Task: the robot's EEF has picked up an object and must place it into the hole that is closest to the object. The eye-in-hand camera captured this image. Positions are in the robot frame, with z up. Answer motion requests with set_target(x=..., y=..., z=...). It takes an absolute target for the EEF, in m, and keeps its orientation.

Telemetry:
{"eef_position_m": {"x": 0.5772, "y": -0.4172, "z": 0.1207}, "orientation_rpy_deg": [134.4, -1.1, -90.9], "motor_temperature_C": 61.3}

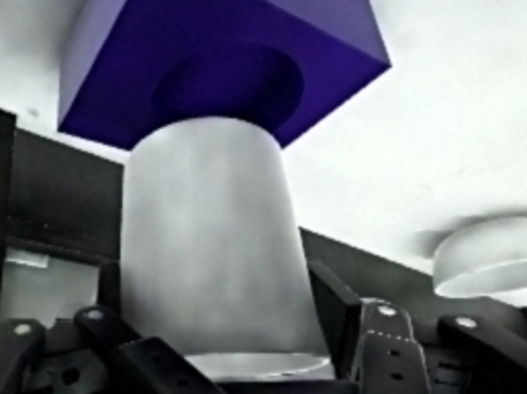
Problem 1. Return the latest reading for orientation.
[134.4, -1.1, -90.9]
